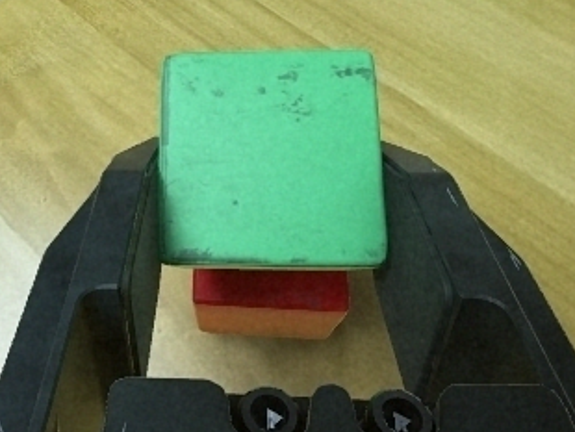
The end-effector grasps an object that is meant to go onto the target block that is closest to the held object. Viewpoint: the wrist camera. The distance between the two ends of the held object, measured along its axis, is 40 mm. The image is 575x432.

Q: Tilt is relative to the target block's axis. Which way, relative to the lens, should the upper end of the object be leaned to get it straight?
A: Away from the lens
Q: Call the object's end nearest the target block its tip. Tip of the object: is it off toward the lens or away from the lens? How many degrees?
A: Away from the lens, 15°
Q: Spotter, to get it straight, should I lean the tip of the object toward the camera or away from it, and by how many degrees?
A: Toward the camera, 15°
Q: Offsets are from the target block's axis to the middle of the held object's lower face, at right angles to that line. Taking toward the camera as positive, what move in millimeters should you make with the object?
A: 4.8 mm
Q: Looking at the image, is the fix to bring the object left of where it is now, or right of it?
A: The fix is to bring it right.
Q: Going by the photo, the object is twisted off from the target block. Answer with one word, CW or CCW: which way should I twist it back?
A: CW
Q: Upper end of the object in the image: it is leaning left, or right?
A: right
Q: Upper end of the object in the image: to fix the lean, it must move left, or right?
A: left
